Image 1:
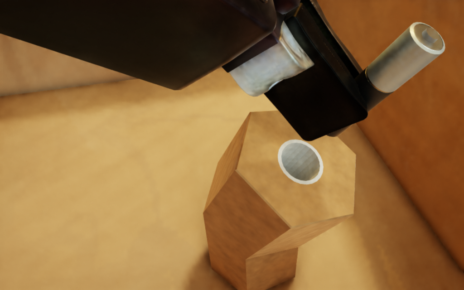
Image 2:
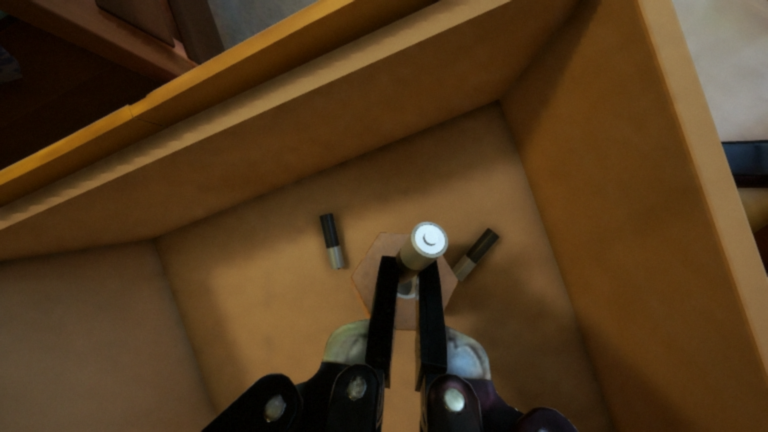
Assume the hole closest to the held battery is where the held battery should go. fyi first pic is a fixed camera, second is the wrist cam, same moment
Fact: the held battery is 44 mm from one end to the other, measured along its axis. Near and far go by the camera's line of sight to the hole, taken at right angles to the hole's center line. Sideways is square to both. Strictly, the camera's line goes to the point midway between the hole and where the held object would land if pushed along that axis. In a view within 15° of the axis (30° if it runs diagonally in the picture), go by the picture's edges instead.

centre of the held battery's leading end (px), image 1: (328, 124)
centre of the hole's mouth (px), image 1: (300, 161)
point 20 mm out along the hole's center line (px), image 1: (329, 133)
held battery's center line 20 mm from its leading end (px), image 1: (367, 90)
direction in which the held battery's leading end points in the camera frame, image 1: [-0.36, 0.46, 0.82]
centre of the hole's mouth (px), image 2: (405, 278)
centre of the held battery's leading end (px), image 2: (400, 271)
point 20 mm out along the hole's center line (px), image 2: (414, 272)
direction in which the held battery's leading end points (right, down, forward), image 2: [-0.14, 0.40, 0.91]
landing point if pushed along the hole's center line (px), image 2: (394, 277)
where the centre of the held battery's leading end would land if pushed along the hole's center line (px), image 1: (303, 149)
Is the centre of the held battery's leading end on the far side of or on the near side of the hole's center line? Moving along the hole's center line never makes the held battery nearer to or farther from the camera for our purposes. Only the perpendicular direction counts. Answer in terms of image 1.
far side
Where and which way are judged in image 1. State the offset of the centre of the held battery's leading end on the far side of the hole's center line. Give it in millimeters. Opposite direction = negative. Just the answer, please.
5.3
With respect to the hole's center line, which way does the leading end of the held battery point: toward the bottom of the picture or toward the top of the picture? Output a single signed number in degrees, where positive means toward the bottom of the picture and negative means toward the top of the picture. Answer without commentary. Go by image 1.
-3
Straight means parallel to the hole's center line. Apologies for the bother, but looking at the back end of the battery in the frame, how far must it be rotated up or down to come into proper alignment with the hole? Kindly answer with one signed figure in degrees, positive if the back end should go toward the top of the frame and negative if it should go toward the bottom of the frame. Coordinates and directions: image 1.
+3°
